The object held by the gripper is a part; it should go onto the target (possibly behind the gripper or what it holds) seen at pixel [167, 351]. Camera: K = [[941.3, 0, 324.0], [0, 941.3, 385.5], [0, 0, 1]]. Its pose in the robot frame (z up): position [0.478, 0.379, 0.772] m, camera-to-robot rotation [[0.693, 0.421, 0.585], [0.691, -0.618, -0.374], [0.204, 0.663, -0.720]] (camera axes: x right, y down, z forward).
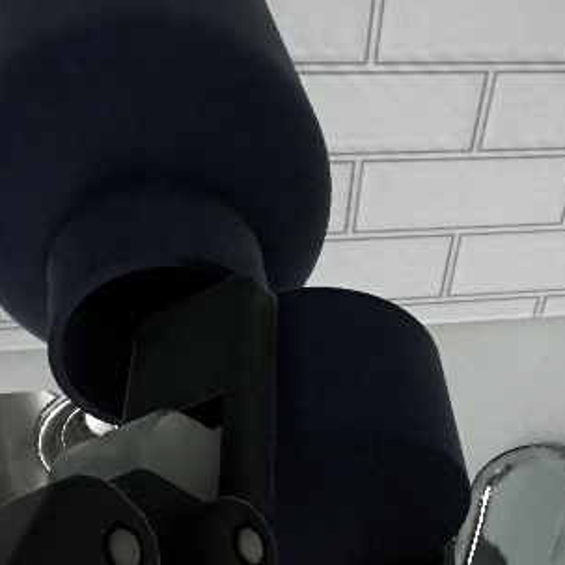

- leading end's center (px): (307, 381)
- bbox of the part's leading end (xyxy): [172, 284, 439, 459]
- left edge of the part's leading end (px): (173, 397)
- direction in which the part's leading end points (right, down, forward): [-0.10, -0.76, 0.64]
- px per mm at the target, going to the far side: 4.9
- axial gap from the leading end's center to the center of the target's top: 0.81 cm
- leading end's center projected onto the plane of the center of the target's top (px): (297, 348)
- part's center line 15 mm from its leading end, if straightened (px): (326, 448)
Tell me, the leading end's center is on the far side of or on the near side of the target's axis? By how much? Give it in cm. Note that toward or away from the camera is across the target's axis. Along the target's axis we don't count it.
far side, 0.52 cm
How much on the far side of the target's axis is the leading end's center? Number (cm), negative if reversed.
0.52
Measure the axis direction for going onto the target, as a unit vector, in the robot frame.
[0.00, 0.00, -1.00]
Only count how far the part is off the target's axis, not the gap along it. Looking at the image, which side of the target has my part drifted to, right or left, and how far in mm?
Right, 20.8 mm
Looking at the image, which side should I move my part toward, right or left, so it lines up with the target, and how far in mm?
Left, 20.8 mm
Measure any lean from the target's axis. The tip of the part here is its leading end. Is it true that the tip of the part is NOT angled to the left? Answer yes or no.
yes
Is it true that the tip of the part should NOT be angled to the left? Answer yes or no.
no
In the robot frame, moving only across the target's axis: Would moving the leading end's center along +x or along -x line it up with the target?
-x
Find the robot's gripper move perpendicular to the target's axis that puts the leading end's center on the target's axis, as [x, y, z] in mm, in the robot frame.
[-17.2, -12.7, 0.0]
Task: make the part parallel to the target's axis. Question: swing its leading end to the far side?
yes
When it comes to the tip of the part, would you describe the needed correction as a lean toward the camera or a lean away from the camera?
Away
